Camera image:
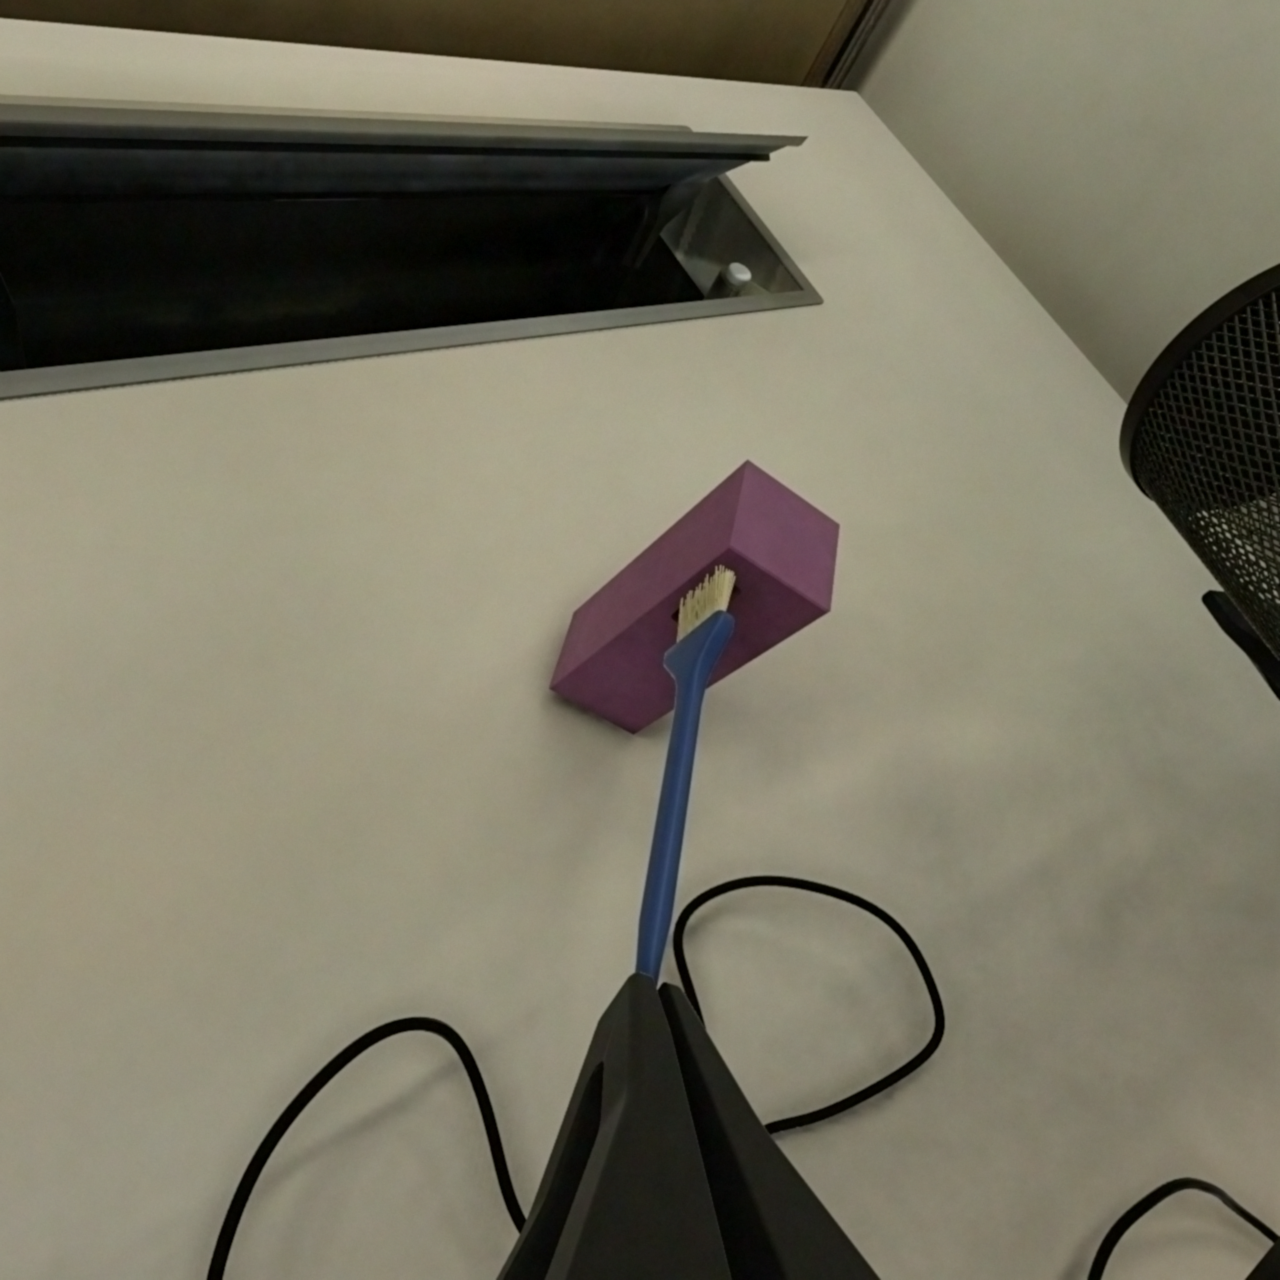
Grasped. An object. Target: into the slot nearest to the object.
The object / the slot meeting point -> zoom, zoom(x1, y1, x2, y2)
zoom(420, 440, 890, 910)
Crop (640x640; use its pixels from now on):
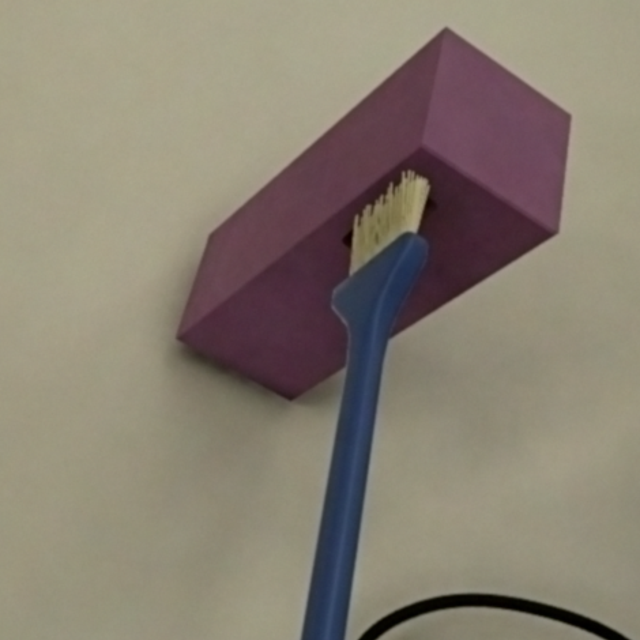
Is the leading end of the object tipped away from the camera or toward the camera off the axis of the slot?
away
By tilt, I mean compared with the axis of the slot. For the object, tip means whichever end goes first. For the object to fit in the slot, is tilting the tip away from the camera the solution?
No
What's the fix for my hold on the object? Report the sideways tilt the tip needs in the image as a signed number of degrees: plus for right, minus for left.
2°
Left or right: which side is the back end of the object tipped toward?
Right
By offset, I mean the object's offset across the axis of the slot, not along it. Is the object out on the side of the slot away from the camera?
No
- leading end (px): (390, 201)
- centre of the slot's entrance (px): (388, 224)
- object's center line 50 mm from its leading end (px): (355, 422)
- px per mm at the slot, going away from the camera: 3.3
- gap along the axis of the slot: 7.7 mm
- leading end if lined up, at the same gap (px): (381, 254)
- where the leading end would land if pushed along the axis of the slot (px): (396, 170)
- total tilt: 7°
